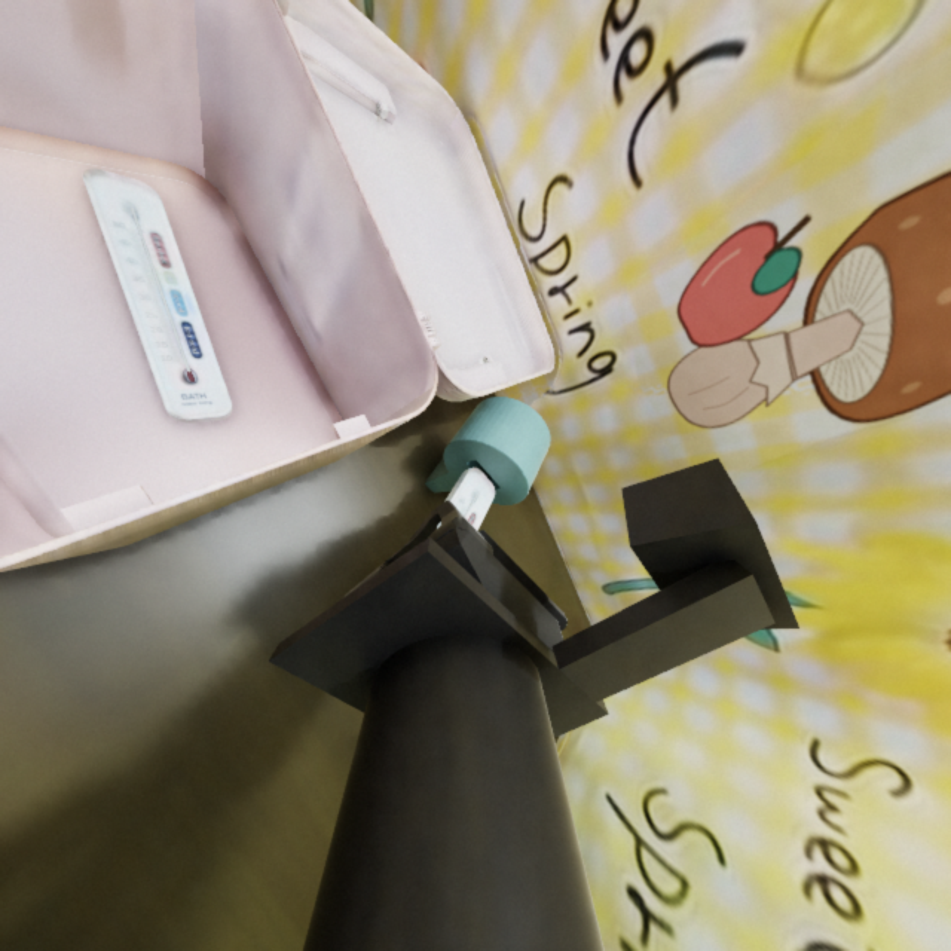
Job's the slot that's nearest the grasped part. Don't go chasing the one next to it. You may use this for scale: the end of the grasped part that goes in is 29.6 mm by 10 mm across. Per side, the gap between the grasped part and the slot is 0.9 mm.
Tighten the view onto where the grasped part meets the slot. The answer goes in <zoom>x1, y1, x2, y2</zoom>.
<zoom>400, 410, 550, 560</zoom>
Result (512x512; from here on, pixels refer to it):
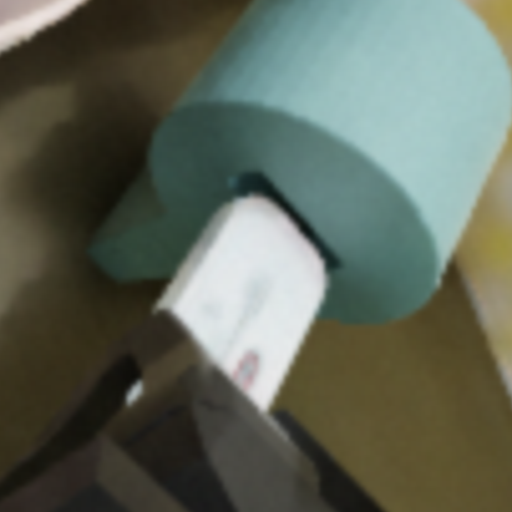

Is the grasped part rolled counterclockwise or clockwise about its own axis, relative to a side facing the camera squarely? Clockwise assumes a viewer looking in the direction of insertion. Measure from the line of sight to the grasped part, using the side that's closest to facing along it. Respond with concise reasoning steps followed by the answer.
Across its leading end, its midline runs from (251, 196) to (312, 263)
Square to the camera, that would run from (239, 206) to (325, 254)
So it's rolled about 28° clockwise
Answer: clockwise

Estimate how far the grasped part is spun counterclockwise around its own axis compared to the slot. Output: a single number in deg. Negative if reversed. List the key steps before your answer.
Across its leading end, its midline runs from (251, 196) to (312, 263)
Matched to the slot, that would run from (252, 195) to (311, 264)
So it's rolled about 2° counterclockwise
Answer: 2

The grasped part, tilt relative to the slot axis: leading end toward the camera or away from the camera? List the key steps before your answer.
If it were straight, the grasped part would be seen about 58° from end-on
It's seen about 53° from end-on
Its tail end leans 58 - 53 = 5° toward the camera, so its leading end points away from the camera
Answer: away

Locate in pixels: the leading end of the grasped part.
(282, 230)

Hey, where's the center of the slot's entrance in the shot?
(286, 223)

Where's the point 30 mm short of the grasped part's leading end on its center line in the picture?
(225, 332)

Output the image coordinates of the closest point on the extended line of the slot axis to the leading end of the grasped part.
(284, 226)

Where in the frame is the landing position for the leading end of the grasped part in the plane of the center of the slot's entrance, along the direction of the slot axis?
(284, 228)
